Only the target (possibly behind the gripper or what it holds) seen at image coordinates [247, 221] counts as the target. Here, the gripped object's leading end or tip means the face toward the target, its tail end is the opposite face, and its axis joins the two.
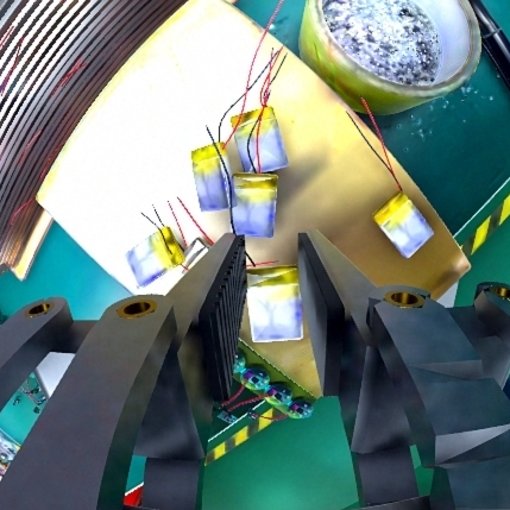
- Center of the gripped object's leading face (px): (240, 239)
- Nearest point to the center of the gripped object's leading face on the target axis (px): (239, 237)

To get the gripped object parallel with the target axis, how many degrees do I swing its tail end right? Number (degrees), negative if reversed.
0

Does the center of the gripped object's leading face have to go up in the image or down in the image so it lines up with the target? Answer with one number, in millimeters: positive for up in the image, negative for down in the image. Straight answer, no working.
1
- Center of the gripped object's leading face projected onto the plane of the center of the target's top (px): (247, 223)
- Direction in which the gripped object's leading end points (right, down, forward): [-0.05, -0.31, 0.95]
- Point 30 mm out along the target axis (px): (240, 235)
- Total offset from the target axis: 1 mm
